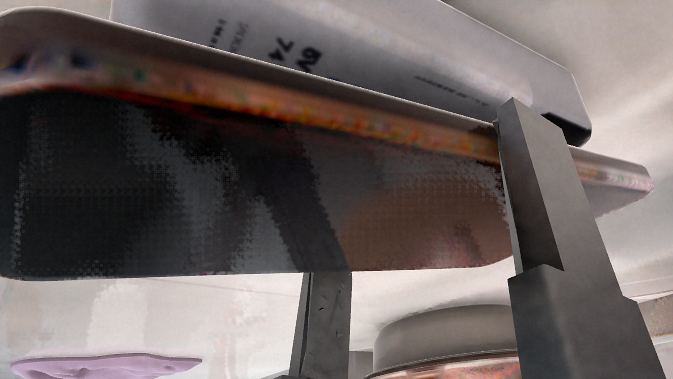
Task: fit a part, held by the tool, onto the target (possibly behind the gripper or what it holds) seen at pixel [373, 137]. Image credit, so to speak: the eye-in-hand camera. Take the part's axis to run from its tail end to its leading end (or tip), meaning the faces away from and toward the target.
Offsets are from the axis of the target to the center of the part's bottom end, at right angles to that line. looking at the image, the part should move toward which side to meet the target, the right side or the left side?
the left side
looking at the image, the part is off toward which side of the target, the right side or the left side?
the right side
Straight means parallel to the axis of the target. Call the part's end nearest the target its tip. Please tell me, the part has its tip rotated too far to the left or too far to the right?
Too far to the left.
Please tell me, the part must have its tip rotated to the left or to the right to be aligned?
To the right.
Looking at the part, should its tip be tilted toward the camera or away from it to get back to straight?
away
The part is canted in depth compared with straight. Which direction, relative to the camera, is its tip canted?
Toward the camera
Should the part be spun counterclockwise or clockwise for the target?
Counterclockwise
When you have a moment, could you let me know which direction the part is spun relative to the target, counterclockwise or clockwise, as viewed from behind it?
Clockwise
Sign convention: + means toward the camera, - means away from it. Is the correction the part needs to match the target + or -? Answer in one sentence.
The correction is -.
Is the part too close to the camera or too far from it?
Too close
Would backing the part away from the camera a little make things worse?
No
